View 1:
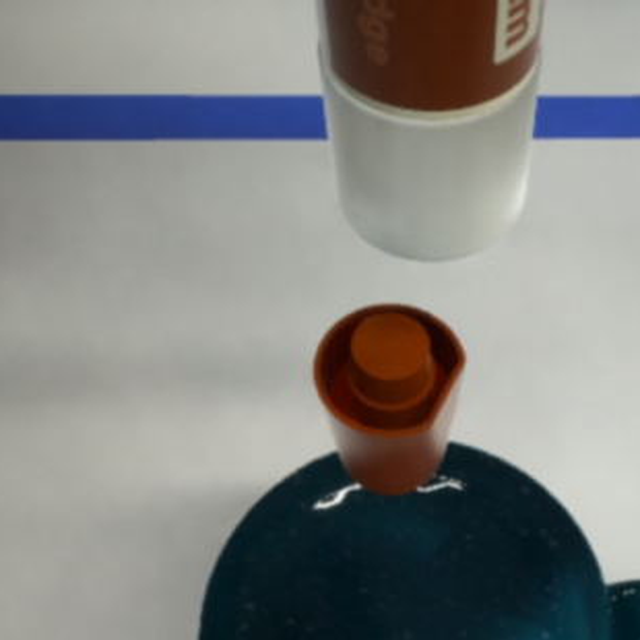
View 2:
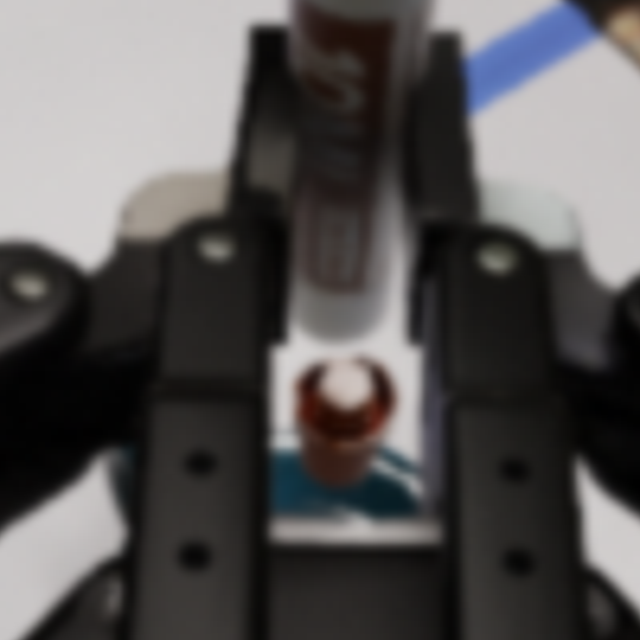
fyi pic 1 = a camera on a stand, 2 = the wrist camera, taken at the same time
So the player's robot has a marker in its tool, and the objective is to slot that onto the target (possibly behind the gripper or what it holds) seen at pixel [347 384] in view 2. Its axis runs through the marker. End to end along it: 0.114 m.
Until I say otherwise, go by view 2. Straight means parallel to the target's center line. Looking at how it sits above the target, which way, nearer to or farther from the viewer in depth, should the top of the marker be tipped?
Away from the viewer

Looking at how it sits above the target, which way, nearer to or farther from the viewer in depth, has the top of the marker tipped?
Toward the viewer

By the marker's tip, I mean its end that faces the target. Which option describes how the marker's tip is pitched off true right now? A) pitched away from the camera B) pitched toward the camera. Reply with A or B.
A

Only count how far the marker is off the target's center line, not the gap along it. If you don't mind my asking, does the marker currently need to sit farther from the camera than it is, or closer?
closer

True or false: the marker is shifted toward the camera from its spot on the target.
False

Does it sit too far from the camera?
Yes.

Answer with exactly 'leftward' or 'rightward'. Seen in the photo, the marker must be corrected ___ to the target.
rightward
